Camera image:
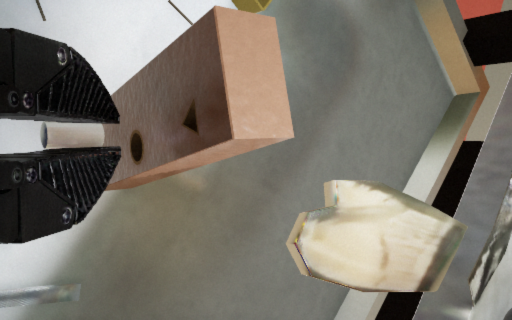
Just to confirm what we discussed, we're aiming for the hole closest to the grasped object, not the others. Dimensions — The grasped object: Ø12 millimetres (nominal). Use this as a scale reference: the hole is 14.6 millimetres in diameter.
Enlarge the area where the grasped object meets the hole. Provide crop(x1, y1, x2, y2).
crop(10, 60, 170, 220)
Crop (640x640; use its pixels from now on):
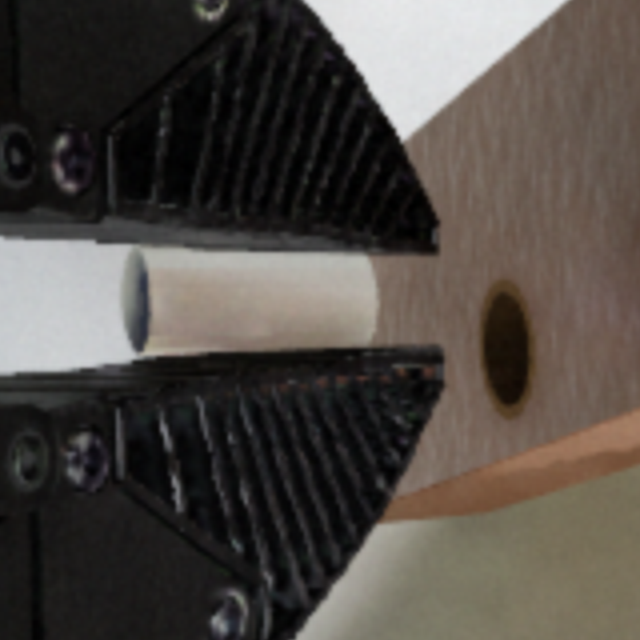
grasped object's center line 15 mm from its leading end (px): (229, 300)
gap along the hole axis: 18.3 mm
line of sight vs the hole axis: 67°
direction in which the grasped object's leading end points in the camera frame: [0.77, -0.04, 0.64]
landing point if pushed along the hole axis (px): (510, 297)
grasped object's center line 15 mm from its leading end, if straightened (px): (229, 302)
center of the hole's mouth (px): (506, 349)
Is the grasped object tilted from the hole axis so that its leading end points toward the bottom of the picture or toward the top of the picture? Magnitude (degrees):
down, 1°
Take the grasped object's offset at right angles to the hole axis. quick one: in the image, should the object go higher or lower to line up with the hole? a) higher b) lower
b
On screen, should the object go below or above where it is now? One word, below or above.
below
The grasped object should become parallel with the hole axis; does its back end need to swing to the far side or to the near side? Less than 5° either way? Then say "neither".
neither
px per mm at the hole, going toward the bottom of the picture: 7.9
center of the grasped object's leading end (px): (363, 300)
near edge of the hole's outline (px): (529, 349)
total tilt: 1°
